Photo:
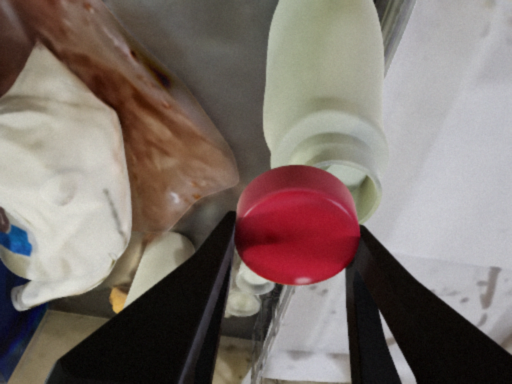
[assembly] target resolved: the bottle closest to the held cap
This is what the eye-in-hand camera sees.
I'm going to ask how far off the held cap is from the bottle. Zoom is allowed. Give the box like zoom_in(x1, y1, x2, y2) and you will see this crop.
zoom_in(170, 30, 470, 330)
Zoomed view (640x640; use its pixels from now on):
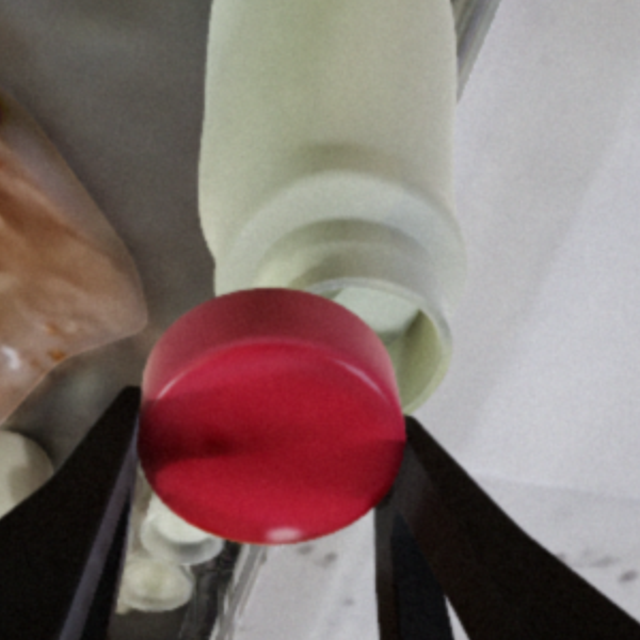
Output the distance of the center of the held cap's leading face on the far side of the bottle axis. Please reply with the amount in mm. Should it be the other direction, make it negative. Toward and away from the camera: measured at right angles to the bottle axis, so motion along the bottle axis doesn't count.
-4.3
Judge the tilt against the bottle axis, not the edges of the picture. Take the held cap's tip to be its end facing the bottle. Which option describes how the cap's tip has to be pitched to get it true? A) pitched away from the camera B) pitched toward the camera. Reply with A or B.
B
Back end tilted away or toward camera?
toward
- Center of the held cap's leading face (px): (267, 395)
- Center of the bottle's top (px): (349, 361)
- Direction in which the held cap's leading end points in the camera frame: [0.06, -0.55, 0.83]
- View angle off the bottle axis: 39.9°
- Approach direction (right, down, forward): [0.06, -0.62, 0.78]
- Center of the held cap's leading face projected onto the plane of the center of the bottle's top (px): (266, 347)
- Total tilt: 4.8°
